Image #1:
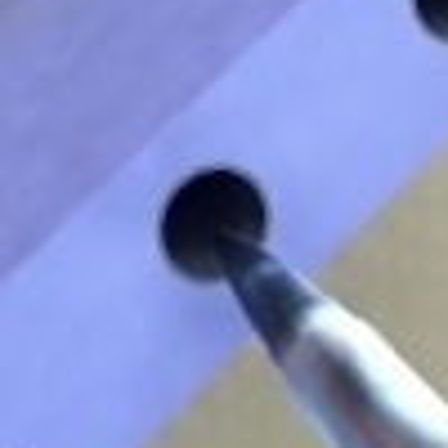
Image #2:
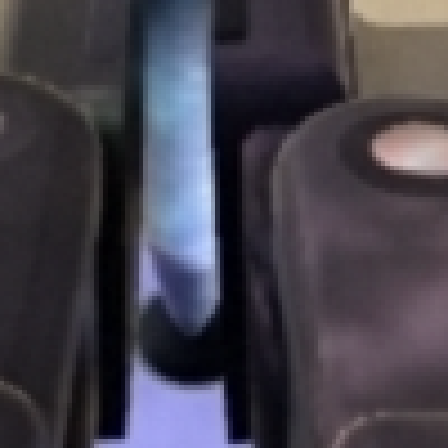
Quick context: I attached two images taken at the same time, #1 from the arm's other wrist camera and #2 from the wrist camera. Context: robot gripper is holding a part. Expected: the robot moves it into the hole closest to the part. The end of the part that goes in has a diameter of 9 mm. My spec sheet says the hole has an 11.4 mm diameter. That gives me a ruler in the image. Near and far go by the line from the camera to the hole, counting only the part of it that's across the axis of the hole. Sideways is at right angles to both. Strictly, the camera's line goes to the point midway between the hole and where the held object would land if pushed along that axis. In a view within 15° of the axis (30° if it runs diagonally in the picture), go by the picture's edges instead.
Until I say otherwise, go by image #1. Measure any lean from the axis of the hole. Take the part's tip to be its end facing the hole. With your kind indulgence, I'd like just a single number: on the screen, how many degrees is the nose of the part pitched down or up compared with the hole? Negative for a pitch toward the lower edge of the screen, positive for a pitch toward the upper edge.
+8°
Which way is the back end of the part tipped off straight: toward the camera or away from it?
The back end is tipped toward the camera.
